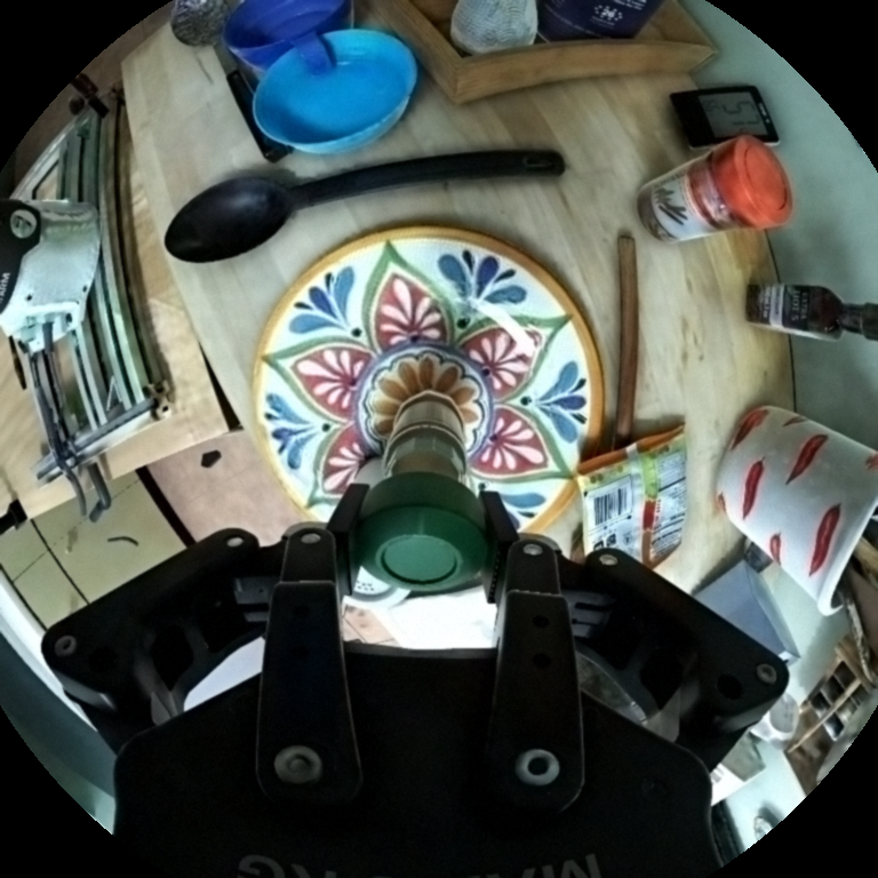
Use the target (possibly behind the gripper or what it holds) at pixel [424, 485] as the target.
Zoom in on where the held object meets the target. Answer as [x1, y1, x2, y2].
[300, 390, 530, 620]
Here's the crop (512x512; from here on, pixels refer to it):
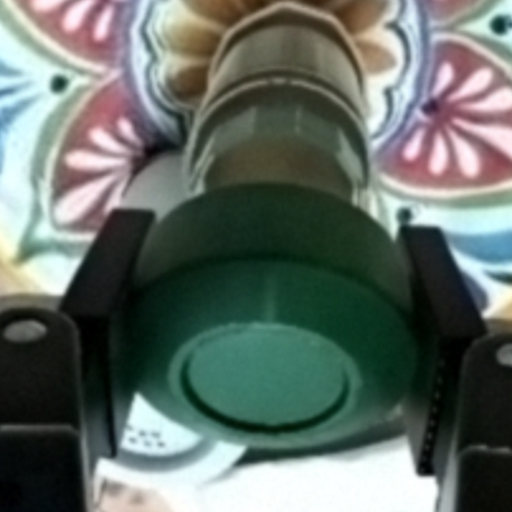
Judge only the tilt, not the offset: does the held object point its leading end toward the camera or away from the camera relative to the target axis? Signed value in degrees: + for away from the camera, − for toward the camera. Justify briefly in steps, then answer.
If it were straight, the held object would be seen about 32° from end-on
It's seen about 45° from end-on
Its rear end leans 45 - 32 = 13° away from the camera, so its leading end points toward the camera
Answer: -13
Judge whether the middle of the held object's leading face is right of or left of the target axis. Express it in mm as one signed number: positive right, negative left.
0.1
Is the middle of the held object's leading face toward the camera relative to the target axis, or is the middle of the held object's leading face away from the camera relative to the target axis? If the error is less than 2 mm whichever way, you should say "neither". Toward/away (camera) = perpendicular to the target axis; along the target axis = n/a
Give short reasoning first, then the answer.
Leading end at (272, 287), target at (276, 212)
Gap along the axis ≈ 35.5 mm
Pushed straight on, it lands at (279, 187)
Its miss has a component of 25.3 px toward the camera
Scale that way ≈ 4.76 px/mm
Offset = 25.3 / 4.76 = 5.3 mm
Answer: Toward
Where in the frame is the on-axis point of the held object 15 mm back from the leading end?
(266, 366)
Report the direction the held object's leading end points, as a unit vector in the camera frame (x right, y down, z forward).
[0.02, -0.53, 0.85]
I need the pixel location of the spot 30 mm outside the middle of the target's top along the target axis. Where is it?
(270, 297)
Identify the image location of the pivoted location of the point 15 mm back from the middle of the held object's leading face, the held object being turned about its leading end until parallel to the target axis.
(268, 348)
